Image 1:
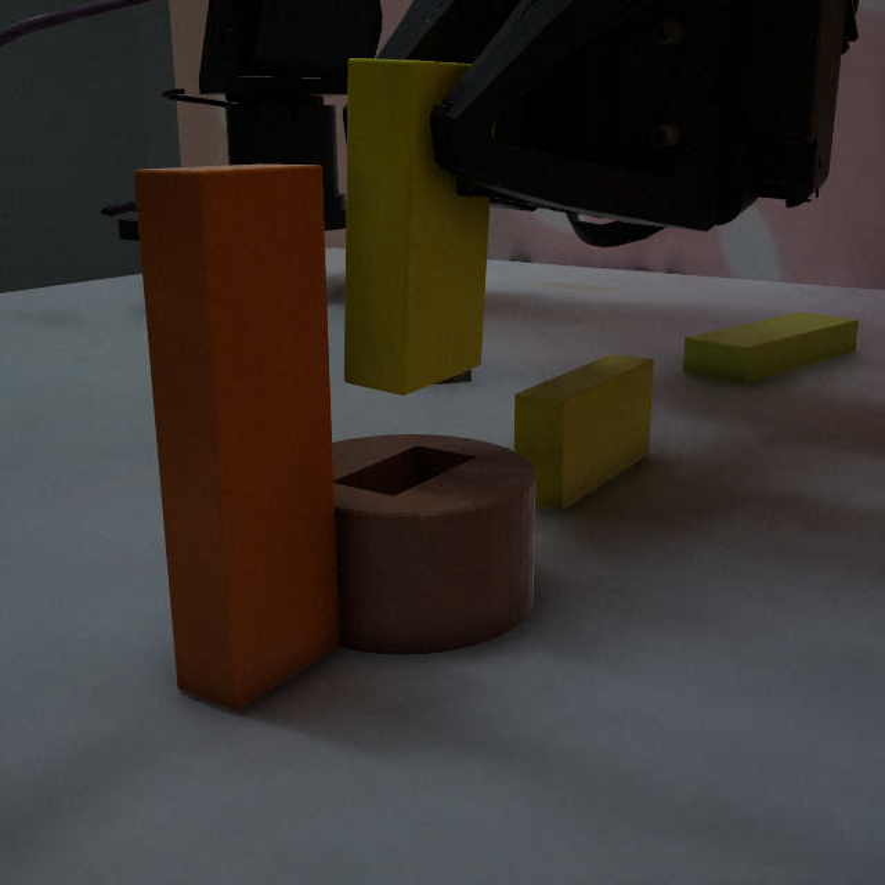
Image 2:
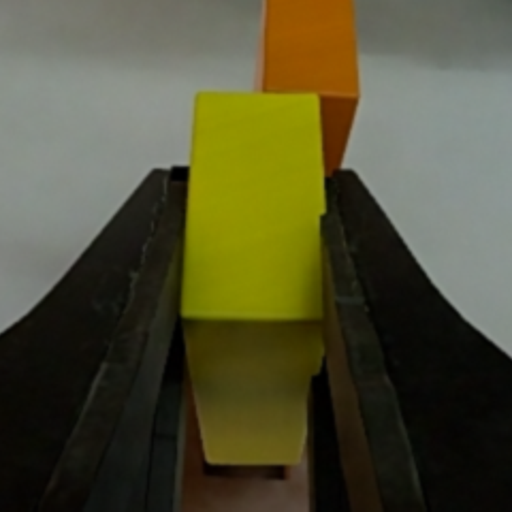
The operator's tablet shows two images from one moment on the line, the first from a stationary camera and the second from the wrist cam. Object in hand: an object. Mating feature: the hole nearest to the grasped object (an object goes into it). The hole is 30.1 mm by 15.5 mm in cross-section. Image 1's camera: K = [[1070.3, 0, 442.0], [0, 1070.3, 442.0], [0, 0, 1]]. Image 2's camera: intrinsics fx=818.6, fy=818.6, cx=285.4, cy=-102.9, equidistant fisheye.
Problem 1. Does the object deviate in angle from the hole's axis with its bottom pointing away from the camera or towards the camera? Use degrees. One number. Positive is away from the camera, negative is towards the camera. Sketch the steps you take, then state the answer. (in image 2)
Bottom at [253, 383]
50 mm back along its center line: [255, 238]
If it were straight, that would be at [283, 243]
The difference has a component of 0.3 px away from the camera
At about 7.5 px/mm, that's 0.3 / 7.5 = 0.0 mm
Its tail end leans asin(0.0 / 50) = 0° that way
Answer: 0
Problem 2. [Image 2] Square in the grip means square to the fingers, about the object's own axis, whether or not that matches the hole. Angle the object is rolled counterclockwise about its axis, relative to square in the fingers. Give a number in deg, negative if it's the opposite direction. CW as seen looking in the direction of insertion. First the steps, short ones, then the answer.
Across its bottom, its midline runs from [208, 382] to [297, 383]
Square in the fingers, that would run from [208, 381] to [297, 384]
So it's rolled about 1° counterclockwise
Answer: 1
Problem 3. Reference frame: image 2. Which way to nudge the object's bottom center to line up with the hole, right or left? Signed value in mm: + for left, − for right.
-0.2
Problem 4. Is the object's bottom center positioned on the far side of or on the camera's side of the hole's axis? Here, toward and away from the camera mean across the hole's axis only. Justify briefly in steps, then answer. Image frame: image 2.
Image 2: bottom at [253, 383], hole at [249, 403]
Image 1: bottom at [414, 374], hole at [406, 469]
Let g be the gap along the axis, d the offset away from image 2's camera, and s the offset to the right in image 2
s ≈ -0.2 mm
In image 2 it looks 3.4 mm out along the axis: 0.31 g + 0.95 d = 3.4
In image 1 it looks 19.0 mm out along the axis: 0.95 g - 0.22 d + 0.22 s = 19.0
Solving: g = 19.4 mm, d = -2.8 mm
Answer: camera's side
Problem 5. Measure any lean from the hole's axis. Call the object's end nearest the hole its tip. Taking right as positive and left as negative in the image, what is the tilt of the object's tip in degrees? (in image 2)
4°
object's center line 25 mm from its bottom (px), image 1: [419, 249]
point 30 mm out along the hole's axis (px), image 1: [404, 323]
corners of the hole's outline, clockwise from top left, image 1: [330, 482], [417, 445], [477, 456], [393, 496]
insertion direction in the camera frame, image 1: [0.00, 0.96, 0.28]
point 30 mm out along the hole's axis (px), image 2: [262, 347]
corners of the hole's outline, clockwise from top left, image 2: [212, 329], [292, 334], [290, 480], [202, 475]
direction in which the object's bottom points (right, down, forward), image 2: [-0.04, 0.81, 0.59]
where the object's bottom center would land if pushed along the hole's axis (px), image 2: [246, 415]
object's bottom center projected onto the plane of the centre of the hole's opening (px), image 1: [416, 466]
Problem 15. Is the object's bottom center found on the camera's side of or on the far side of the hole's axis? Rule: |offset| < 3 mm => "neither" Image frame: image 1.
neither
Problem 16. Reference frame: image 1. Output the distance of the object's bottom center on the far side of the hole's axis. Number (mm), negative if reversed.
1.8
